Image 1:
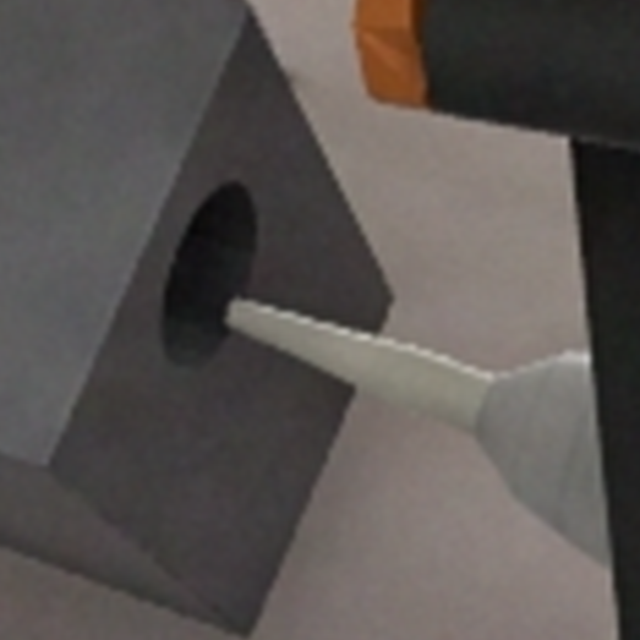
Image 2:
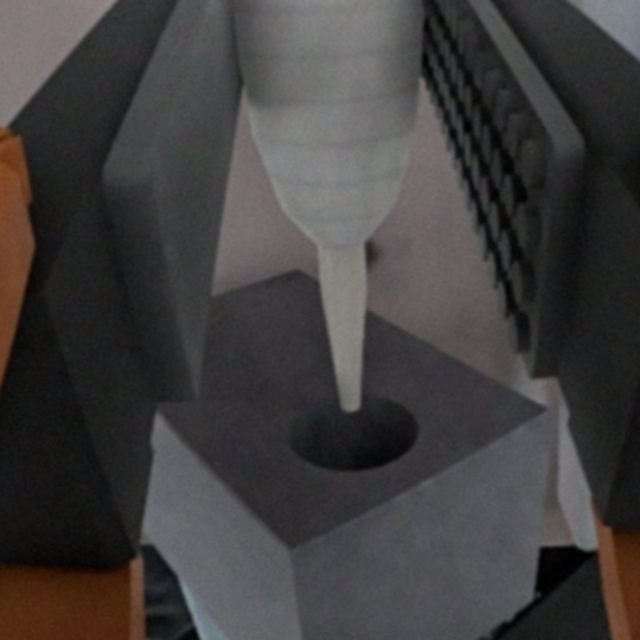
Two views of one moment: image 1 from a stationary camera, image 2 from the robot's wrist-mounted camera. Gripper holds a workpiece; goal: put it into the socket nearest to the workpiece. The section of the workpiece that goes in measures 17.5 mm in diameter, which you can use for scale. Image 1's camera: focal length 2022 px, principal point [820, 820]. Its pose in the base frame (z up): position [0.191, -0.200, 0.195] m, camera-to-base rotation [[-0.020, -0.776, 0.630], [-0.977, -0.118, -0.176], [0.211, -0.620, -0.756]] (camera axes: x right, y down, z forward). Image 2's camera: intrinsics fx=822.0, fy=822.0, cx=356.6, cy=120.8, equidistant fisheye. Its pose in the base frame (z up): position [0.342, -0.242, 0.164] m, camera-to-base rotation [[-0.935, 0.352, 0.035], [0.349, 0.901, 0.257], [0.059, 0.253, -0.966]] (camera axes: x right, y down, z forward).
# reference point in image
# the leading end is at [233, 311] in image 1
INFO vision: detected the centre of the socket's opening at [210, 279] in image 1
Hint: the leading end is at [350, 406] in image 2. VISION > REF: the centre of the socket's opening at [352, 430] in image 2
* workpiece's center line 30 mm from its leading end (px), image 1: [506, 414]
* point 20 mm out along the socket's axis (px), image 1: [394, 348]
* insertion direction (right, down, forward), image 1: [-0.94, -0.35, 0.03]
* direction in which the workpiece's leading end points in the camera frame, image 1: [-0.93, -0.35, 0.02]
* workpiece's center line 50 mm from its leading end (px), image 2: [333, 85]
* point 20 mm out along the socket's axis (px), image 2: [346, 316]
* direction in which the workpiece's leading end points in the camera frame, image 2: [0.04, 0.97, 0.25]
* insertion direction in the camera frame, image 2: [0.04, 0.97, 0.26]
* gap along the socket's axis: 2.5 mm
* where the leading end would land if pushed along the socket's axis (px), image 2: [351, 419]
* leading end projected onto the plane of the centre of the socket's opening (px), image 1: [211, 303]
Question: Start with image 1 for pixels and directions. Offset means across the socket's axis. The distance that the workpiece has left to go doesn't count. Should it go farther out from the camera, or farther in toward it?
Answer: Farther in toward the camera, 2.0 mm.
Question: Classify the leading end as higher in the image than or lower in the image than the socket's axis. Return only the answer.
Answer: lower
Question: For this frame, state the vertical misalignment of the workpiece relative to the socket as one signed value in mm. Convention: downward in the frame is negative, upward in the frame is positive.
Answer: -2.2 mm
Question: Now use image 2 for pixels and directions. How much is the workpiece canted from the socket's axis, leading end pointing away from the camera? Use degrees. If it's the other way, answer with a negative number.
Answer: 0
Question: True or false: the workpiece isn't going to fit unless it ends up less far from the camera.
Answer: True
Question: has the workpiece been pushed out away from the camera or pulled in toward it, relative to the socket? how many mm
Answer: pushed out away from the camera, 3.0 mm
